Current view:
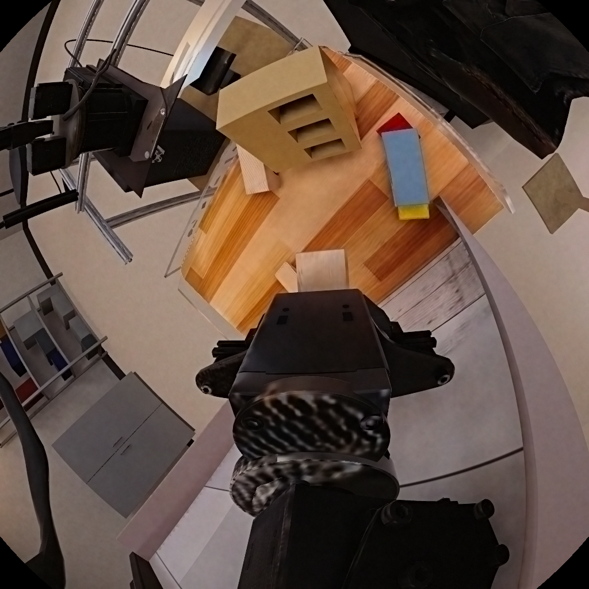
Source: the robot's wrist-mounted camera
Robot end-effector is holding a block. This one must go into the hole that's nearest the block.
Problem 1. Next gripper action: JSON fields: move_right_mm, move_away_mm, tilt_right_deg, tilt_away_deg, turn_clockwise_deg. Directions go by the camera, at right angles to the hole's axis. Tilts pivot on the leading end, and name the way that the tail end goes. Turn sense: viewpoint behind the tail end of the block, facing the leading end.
{"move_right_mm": 3.0, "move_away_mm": 2.8, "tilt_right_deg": 1, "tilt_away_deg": -7, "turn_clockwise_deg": -8}
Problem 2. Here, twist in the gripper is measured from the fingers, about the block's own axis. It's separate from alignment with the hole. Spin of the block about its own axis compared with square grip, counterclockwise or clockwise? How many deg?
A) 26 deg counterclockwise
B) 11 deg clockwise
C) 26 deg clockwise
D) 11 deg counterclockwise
D
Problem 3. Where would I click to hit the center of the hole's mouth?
(312, 131)
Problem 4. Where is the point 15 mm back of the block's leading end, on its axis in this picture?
(323, 276)
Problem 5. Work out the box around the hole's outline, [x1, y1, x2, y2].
[287, 118, 336, 143]
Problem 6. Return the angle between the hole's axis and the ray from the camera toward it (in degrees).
51
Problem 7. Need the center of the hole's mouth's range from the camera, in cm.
19.9 cm
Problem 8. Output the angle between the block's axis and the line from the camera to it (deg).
85
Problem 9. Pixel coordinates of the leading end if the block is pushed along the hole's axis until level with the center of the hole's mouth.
(307, 129)
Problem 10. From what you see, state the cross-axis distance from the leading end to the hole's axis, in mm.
4.1
